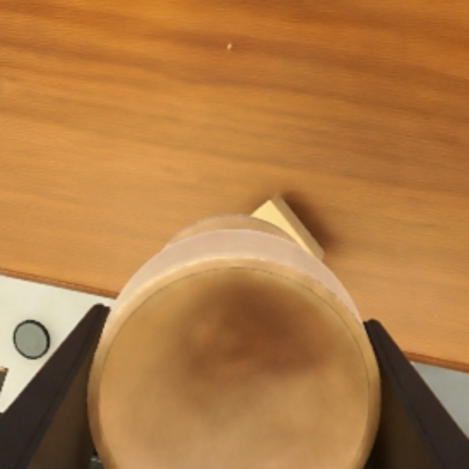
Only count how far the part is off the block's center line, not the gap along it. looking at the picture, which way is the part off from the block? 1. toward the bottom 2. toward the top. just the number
2
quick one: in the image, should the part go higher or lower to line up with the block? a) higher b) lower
b
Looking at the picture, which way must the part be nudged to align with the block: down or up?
Down
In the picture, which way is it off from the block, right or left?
right
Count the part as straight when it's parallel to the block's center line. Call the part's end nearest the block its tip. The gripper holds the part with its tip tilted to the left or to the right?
The tip is tilted to the left.
